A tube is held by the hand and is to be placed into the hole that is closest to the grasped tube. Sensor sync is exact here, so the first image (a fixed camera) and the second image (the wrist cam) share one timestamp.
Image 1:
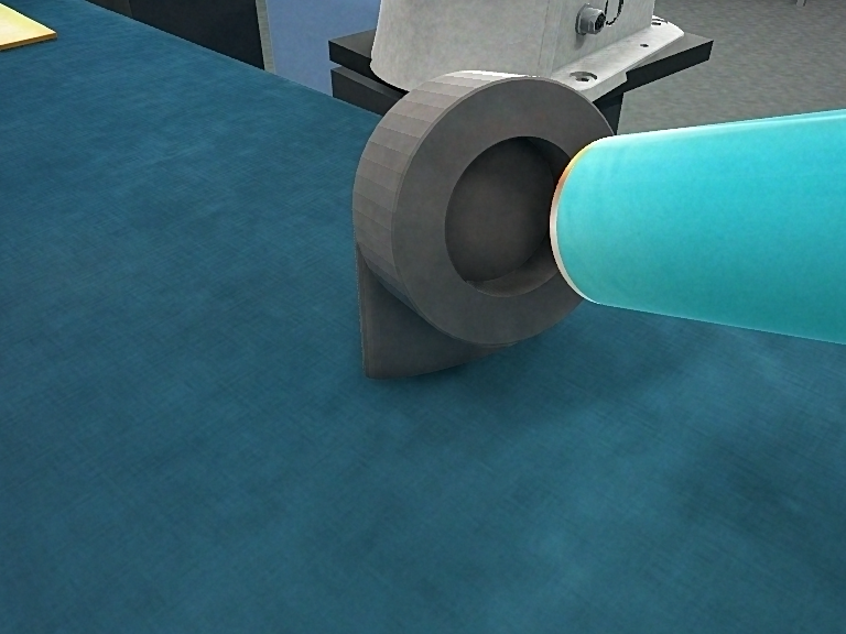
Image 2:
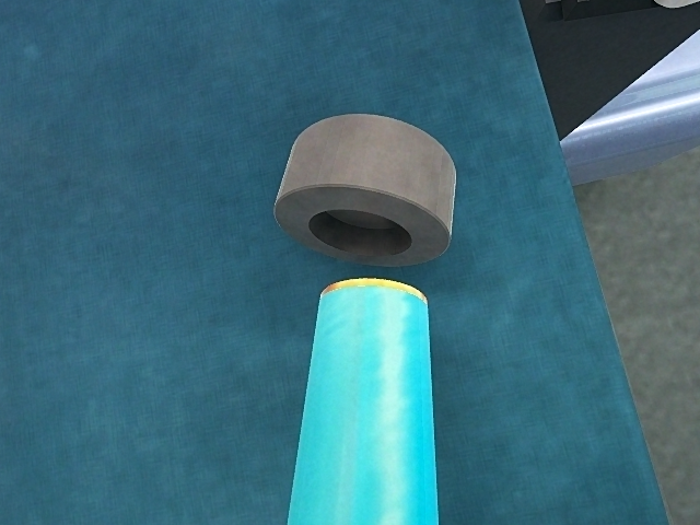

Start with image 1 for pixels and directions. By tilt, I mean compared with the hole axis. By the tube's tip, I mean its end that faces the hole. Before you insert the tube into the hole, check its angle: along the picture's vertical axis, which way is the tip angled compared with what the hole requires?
Down
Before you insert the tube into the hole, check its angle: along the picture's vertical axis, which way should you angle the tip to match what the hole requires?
Up
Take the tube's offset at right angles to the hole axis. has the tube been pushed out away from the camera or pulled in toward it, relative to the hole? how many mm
pushed out away from the camera, 7.5 mm
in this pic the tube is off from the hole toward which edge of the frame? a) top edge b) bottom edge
a
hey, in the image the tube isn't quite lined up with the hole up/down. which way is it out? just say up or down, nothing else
up
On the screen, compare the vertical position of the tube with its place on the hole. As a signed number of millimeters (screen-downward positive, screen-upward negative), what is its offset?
-8.3 mm
